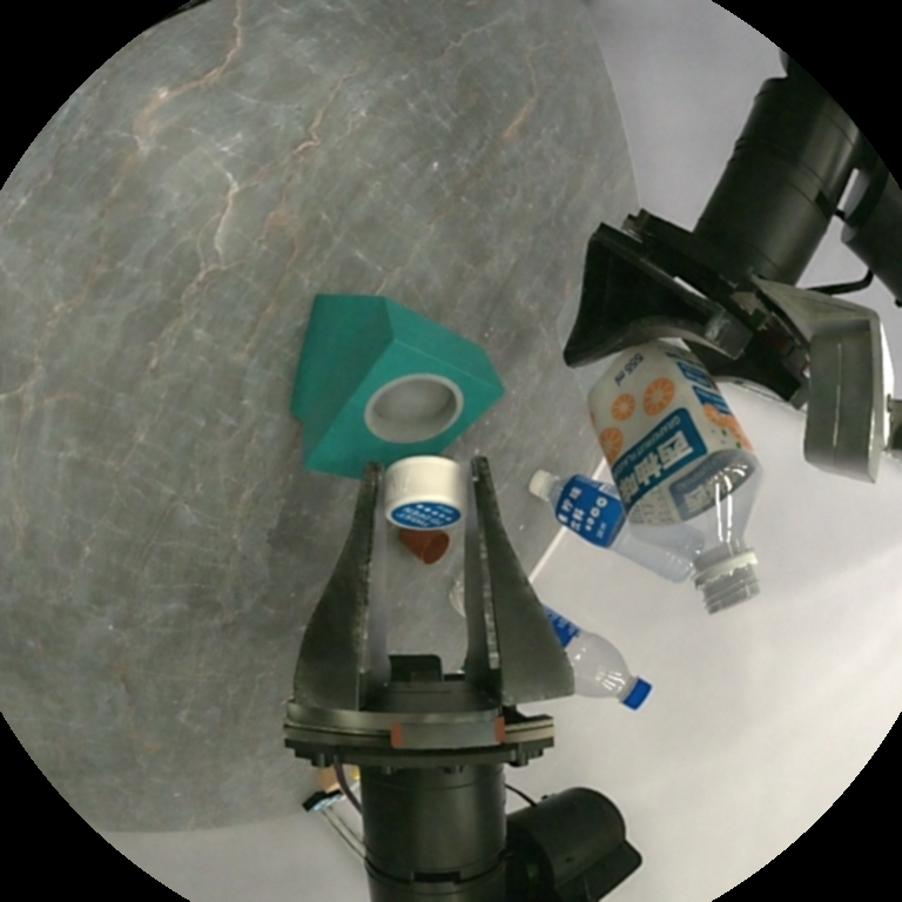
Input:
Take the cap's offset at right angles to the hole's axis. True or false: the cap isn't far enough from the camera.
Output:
False

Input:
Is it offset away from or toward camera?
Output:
Away

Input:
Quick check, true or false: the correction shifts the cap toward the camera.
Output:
True

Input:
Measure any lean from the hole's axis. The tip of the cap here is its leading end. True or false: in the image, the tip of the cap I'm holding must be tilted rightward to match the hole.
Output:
False

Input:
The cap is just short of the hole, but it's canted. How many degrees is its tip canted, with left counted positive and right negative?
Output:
-13°

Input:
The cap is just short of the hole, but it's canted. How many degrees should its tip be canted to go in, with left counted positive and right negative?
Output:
+13°

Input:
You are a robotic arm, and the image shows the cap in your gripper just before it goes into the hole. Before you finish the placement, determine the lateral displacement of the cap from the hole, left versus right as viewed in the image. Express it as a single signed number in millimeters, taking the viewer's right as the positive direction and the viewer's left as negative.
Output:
-2.0 mm

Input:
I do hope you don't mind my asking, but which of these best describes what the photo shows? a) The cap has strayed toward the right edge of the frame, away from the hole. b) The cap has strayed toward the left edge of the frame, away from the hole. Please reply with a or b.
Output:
b

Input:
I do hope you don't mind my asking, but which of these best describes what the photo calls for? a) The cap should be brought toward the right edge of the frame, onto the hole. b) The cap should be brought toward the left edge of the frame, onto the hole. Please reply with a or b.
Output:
a
